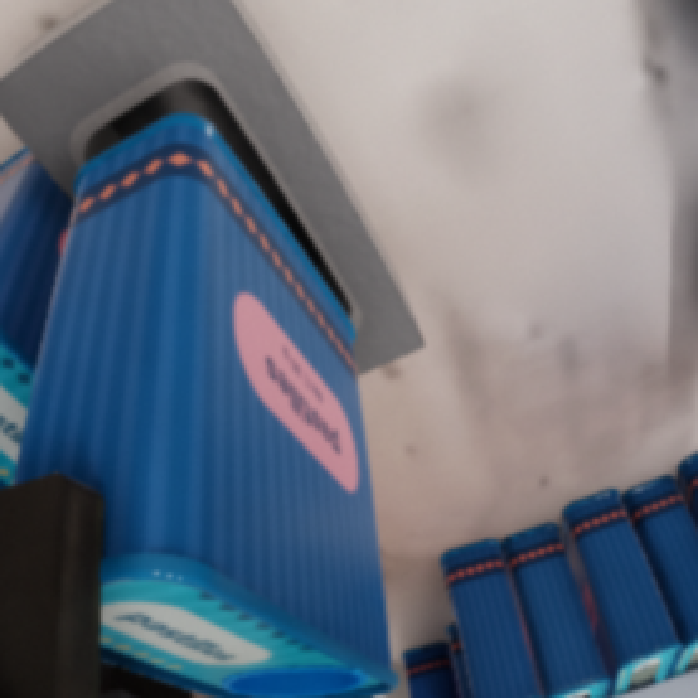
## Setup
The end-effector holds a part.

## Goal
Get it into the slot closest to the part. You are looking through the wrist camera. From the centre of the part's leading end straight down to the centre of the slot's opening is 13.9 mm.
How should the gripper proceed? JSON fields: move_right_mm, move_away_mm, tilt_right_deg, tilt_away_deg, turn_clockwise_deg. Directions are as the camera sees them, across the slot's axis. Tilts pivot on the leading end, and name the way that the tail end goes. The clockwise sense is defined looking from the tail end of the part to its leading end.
{"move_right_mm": 0.2, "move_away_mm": 1.5, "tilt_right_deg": 2, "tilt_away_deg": -10, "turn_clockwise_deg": 1}
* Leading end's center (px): (229, 263)
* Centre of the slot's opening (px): (228, 238)
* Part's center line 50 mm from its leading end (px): (231, 442)
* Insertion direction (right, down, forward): [0.00, -0.68, 0.73]
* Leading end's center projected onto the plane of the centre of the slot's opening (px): (227, 233)
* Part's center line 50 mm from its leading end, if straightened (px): (237, 413)
